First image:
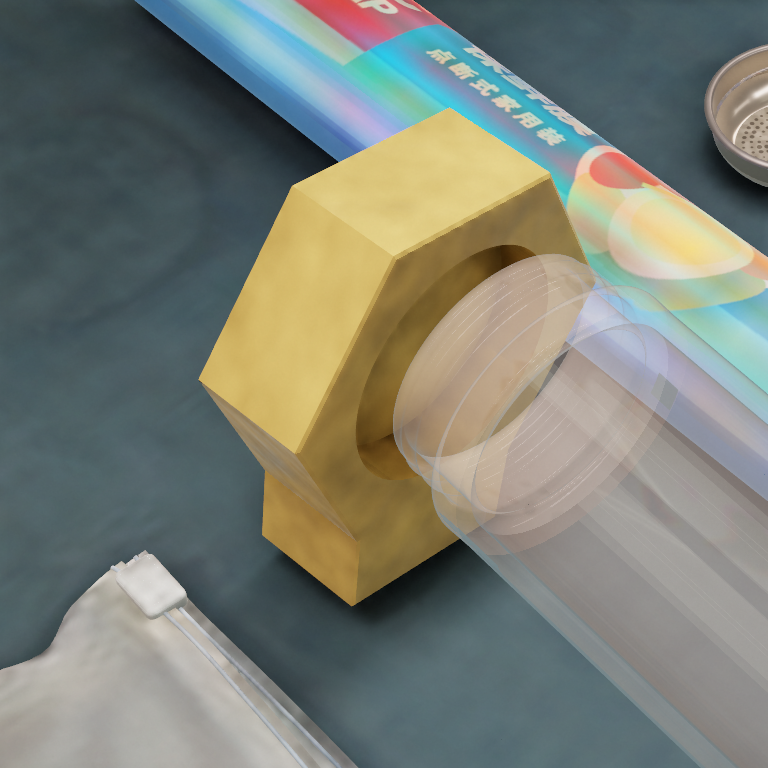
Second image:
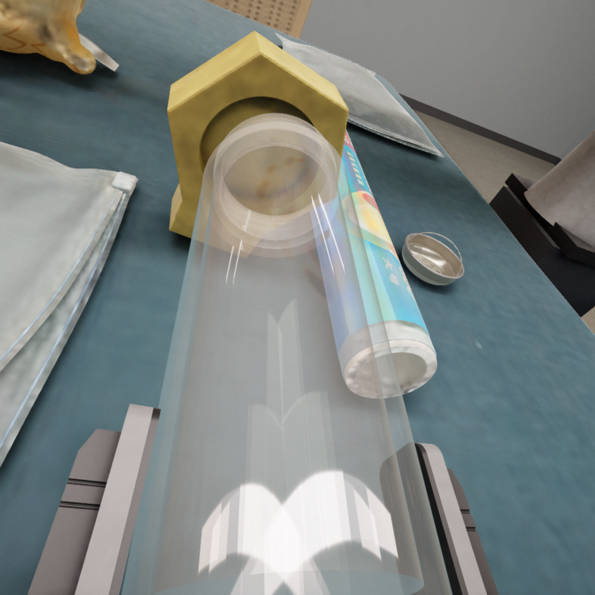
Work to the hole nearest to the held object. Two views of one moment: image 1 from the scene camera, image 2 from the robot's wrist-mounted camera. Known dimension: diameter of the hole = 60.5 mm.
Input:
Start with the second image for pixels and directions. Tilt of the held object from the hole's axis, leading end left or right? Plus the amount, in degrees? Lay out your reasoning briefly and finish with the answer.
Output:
Leading end at (275, 170)
50 mm back along its center line: (277, 233)
If it were straight, that would be at (289, 232)
The difference has a component of 12.1 px left
At about 2.39 px/mm, that's 12.1 / 2.39 = 5.1 mm
Its tail end leans asin(5.1 / 50) = 6° that way, so its leading end points right
Final answer: Right, 6 degrees

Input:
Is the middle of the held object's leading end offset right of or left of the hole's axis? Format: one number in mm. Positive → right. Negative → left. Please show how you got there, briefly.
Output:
Leading end at (275, 170), hole at (261, 159)
Gap along the axis ≈ 4.2 mm
Pushed straight in, it lands at (274, 166)
Its miss has a component of 11.6 px right
Scale that way ≈ 1.99 px/mm
Offset = 11.6 / 1.99 = 5.8 mm
Final answer: 5.8

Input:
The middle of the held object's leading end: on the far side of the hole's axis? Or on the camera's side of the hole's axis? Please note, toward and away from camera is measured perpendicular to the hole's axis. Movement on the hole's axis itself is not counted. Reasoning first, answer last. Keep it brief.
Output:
The second image: leading end at (275, 170), hole at (261, 159)
The first image: leading end at (492, 359), hole at (454, 364)
Let g be the gap along the axis, d the offset away from the second image's camera, and s the offset to the right in the second image
s ≈ 5.8 mm
In the second image it looks 6.4 mm out along the axis: 0.48 g + 0.88 d - 0.02 s = 6.4
In the first image it looks 6.3 mm out along the axis: 0.87 g + 0.49 d + 0.02 s = 6.3
Solving: g = 4.2 mm, d = 5.1 mm
Final answer: Far side
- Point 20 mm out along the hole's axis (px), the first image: (519, 410)
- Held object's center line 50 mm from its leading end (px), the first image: (644, 496)
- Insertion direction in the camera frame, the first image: [-0.70, -0.51, 0.50]
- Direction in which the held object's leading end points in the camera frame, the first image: [-0.63, -0.59, 0.51]
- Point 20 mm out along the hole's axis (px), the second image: (265, 180)
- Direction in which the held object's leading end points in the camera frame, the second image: [-0.05, -0.73, 0.68]
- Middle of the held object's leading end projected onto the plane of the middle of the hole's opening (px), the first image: (478, 350)

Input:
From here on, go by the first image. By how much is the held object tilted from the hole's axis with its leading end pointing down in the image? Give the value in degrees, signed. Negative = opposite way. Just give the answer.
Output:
-6

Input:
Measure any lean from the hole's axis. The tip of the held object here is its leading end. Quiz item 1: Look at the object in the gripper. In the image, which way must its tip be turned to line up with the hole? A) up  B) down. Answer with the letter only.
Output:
B
